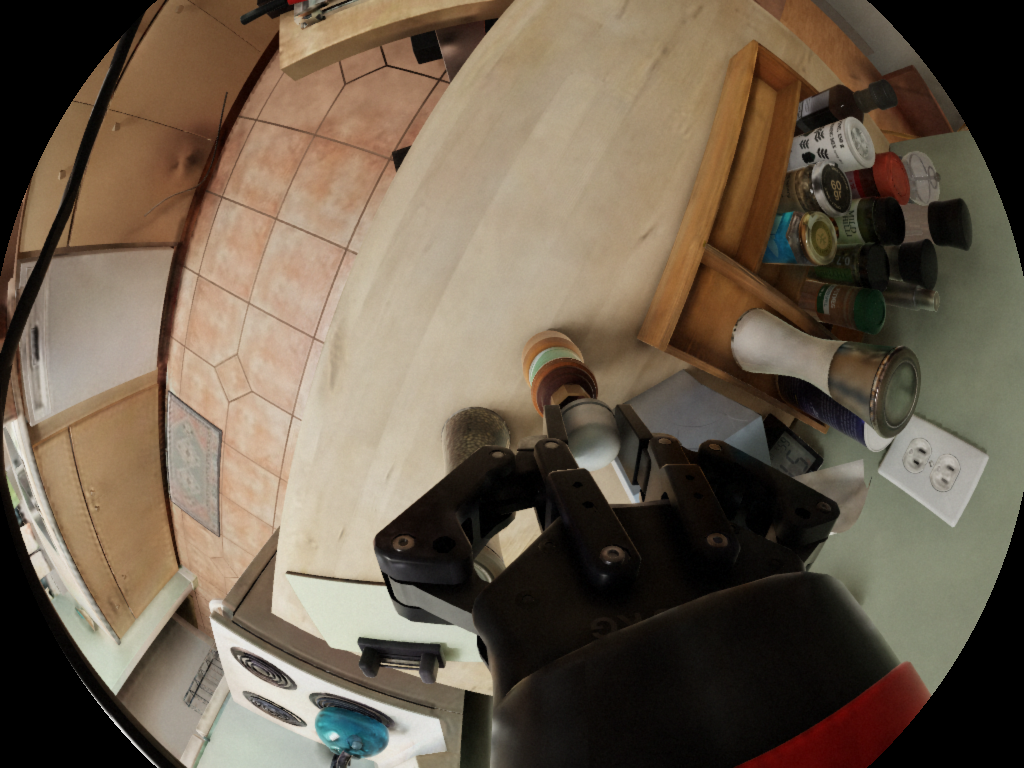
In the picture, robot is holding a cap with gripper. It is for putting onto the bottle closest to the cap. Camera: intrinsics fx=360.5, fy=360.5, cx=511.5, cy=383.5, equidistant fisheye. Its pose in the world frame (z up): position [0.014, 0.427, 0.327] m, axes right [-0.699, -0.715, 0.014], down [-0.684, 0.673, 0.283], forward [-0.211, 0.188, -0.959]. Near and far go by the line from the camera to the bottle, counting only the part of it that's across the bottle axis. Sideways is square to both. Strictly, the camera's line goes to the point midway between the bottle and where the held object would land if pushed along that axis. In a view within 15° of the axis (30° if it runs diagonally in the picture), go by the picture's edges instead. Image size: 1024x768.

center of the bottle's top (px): (575, 412)
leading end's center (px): (584, 424)
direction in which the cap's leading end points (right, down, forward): [0.01, -0.47, 0.88]
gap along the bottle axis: 26.6 mm
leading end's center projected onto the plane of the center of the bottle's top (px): (574, 406)
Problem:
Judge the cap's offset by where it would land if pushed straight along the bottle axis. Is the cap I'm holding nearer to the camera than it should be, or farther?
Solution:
It's nearer than it should be.
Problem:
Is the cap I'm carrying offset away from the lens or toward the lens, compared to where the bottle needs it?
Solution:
It's offset toward the lens.
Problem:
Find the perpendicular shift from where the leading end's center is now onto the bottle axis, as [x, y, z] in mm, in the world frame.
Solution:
[-3.2, 2.6, 0.0]
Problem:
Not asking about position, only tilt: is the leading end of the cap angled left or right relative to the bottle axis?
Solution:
right
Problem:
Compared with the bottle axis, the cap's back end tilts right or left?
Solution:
left
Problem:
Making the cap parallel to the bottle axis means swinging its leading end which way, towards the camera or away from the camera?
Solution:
away
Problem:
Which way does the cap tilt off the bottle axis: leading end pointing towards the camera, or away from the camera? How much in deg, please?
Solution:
towards, 10 degrees
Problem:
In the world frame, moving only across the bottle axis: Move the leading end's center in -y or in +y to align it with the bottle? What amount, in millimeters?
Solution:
+y, 2.6 mm
